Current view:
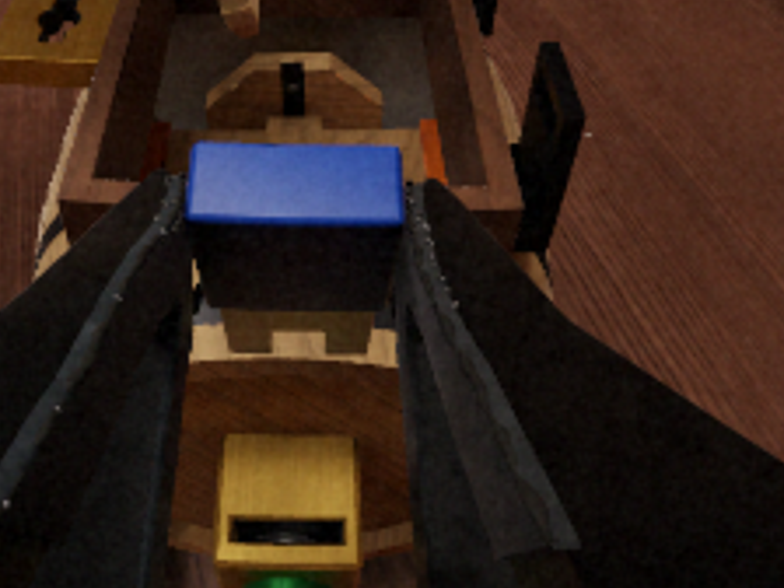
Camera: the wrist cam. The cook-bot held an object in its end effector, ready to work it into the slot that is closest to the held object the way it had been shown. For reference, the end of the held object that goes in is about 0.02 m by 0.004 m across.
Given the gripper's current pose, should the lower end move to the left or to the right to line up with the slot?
left

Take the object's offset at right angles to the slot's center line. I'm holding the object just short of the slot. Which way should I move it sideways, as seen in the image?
Left.

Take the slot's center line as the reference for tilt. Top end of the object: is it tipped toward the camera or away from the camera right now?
toward

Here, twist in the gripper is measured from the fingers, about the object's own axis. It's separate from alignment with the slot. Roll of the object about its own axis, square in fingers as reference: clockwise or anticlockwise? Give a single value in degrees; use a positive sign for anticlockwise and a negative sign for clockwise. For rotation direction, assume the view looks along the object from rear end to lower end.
1

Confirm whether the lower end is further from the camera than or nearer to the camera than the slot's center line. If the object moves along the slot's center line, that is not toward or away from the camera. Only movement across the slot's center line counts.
further

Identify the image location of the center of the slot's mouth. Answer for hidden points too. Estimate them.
(287, 530)

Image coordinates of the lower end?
(298, 349)

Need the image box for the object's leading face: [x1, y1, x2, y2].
[234, 338, 362, 358]

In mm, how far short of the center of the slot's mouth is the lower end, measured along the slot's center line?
53.9 mm

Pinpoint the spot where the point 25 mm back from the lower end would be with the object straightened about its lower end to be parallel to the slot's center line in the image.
(299, 246)

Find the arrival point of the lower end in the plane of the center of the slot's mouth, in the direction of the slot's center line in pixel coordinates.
(298, 487)
